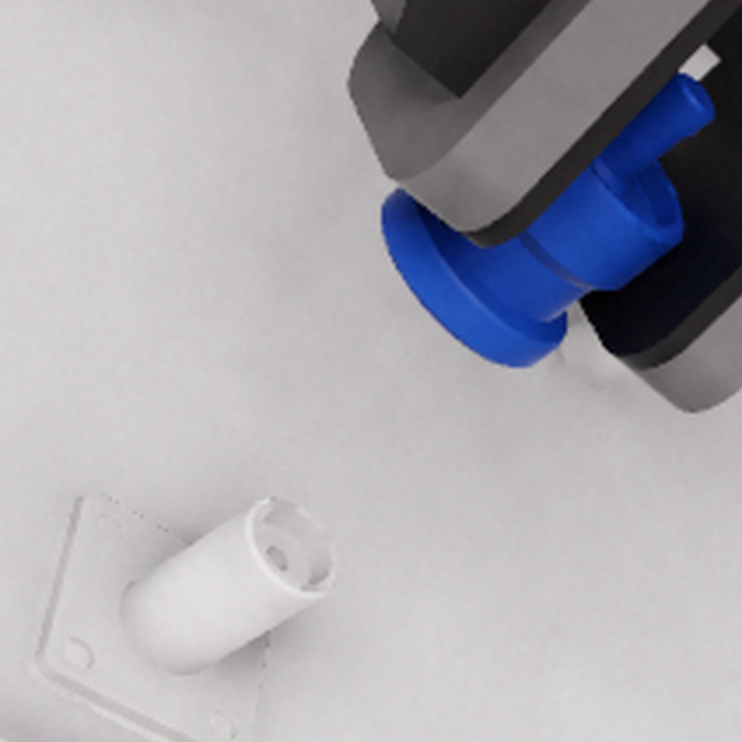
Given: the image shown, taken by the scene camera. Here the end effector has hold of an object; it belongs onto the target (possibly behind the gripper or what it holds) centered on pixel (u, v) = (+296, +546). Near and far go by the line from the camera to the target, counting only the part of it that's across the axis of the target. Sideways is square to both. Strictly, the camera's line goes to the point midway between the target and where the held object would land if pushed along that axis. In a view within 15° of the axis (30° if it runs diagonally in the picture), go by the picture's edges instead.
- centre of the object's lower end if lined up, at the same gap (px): (551,387)
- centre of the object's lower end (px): (459,284)
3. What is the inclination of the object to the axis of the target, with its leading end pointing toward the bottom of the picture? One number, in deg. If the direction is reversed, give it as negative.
5
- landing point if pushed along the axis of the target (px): (202,455)
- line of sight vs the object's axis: 66°
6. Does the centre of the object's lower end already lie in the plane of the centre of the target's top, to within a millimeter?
no
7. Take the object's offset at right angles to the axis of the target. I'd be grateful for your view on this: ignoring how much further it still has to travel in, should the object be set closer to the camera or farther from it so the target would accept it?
farther
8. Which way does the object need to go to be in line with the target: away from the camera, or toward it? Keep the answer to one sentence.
It needs to go away from the camera.
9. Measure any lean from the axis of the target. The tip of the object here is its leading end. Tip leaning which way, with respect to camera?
Toward the camera.
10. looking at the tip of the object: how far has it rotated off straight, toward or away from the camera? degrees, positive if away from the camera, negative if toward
-9°
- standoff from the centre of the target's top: 2.7 cm
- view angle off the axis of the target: 49°
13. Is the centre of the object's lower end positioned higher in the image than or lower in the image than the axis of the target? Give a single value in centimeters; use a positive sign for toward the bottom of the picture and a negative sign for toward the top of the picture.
-0.9
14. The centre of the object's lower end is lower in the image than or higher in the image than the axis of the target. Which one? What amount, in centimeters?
higher, 0.9 cm
